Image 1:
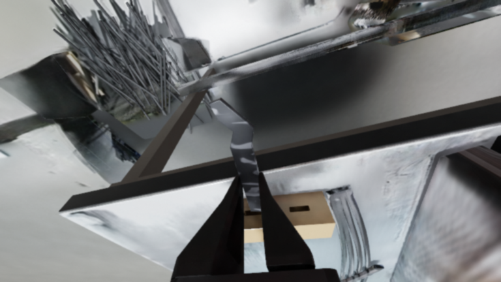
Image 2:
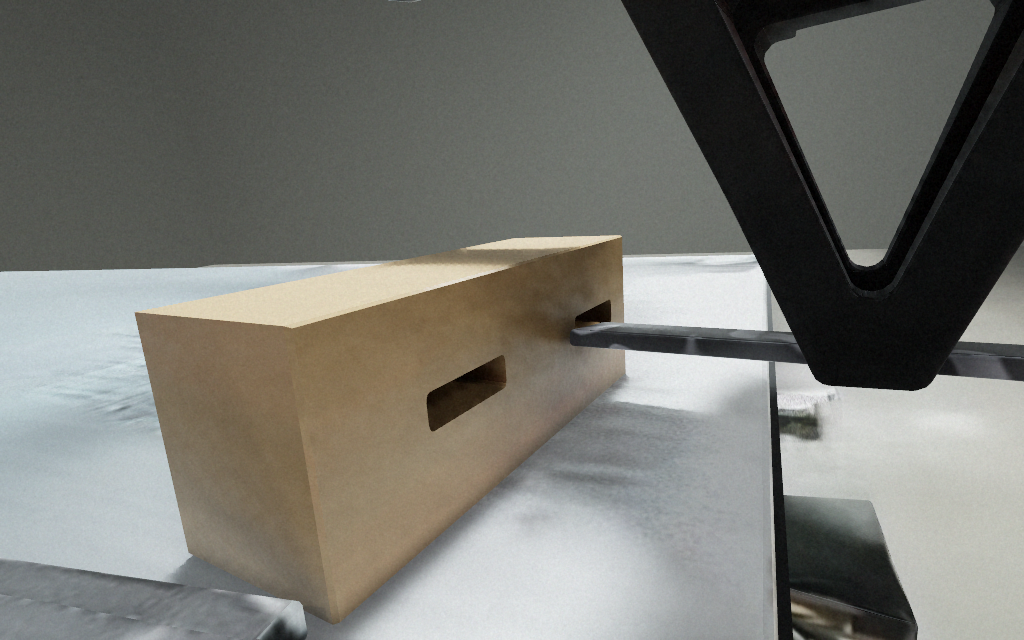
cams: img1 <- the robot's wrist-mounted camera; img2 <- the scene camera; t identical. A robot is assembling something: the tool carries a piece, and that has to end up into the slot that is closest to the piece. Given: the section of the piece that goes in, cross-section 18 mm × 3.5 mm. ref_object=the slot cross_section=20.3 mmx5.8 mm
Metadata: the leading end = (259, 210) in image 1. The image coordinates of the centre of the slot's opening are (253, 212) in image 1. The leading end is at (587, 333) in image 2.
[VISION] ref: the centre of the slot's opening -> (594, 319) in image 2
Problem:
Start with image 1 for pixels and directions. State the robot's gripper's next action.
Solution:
Roll the piece 8 deg counterclockwise, as seen from its back end. Shift the piece 6 mm left. Then slide it straight in.

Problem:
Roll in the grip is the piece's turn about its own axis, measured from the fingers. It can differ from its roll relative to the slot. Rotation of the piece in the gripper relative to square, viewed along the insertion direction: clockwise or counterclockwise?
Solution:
Clockwise

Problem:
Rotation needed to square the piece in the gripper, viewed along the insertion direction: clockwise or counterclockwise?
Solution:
Counterclockwise

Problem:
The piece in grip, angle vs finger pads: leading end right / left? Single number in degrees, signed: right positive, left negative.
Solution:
0
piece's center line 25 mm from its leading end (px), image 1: (255, 196)
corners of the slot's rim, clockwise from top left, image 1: (244, 210), (262, 209), (263, 214), (244, 216)
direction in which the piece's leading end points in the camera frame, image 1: [0.18, 0.78, 0.60]
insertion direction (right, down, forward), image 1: [0.16, 0.78, 0.60]
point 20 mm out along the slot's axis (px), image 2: (685, 325)
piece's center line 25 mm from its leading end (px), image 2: (708, 341)
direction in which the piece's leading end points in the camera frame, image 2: [-0.86, -0.05, 0.51]
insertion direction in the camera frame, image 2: [-0.85, -0.05, 0.52]
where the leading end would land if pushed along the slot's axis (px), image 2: (583, 332)
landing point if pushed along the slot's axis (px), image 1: (259, 210)

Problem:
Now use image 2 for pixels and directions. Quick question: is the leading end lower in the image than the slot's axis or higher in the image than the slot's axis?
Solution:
lower
